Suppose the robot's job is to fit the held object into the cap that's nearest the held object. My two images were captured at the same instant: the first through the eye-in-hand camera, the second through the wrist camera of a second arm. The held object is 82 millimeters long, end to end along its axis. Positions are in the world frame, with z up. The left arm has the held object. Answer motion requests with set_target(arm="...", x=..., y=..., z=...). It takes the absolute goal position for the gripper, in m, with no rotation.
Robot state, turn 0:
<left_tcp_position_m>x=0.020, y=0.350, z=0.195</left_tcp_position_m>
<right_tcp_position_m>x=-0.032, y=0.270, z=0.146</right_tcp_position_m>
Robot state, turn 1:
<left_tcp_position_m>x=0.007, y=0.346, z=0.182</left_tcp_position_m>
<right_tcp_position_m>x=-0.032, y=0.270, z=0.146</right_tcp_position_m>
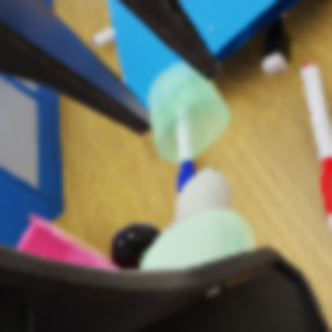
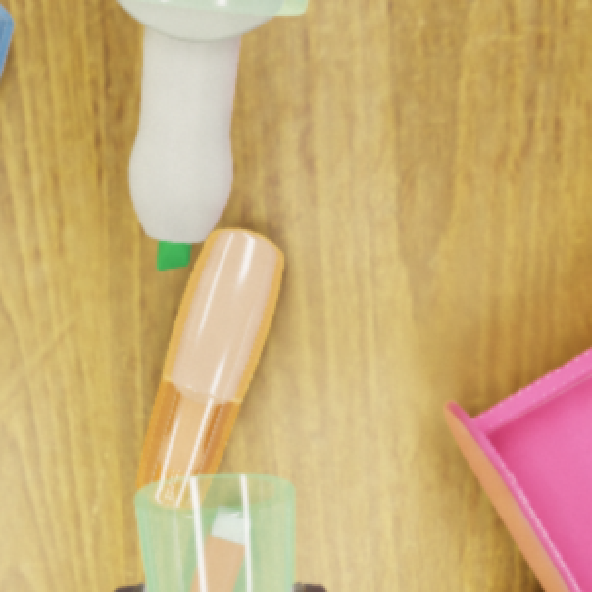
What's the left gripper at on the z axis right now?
0.182 m
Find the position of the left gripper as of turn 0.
x=0.020, y=0.350, z=0.195
